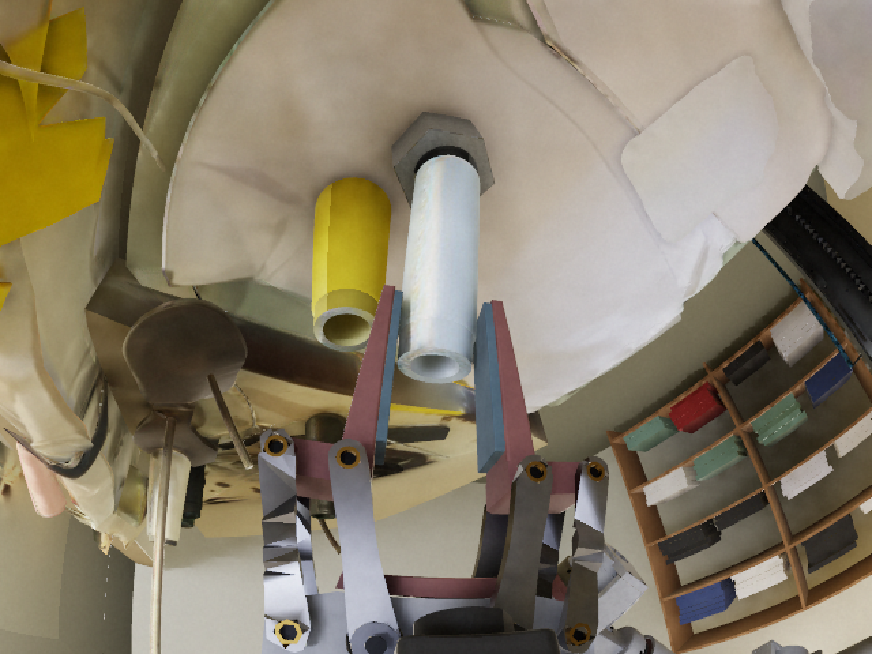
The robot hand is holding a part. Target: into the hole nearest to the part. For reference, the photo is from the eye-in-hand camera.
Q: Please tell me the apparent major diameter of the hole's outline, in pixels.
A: 65 px
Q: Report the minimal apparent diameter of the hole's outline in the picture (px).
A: 57 px
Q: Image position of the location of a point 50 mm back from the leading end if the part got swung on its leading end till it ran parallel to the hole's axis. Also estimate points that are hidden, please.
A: (464, 226)
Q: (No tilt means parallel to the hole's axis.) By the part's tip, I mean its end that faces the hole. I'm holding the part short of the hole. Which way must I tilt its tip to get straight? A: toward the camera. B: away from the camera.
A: B
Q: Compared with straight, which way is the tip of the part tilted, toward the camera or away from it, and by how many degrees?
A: Toward the camera, 4°
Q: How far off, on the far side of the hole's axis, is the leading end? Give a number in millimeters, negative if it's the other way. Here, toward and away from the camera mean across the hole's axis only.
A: 1
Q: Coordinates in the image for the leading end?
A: (447, 179)
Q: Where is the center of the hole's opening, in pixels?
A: (446, 175)
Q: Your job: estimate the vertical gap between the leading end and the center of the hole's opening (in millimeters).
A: 5 mm
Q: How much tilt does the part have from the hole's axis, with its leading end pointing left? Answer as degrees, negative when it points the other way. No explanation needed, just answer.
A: -13
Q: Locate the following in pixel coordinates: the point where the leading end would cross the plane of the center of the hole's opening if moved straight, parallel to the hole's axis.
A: (446, 176)
